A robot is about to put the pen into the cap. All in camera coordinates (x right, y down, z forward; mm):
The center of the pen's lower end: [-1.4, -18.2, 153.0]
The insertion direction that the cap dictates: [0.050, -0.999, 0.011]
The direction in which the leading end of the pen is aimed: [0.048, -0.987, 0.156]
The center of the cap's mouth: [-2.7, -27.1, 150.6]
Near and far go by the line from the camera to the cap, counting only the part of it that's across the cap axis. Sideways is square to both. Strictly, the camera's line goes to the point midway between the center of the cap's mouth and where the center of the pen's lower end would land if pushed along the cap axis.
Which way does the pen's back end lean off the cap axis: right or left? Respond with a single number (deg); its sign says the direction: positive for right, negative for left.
0

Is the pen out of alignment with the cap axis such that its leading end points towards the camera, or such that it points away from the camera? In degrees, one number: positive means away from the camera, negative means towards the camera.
+8

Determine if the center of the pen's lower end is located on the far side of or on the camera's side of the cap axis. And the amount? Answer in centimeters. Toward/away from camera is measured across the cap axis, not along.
0.2 cm to the far side

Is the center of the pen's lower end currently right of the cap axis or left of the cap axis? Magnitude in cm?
0.2 cm right
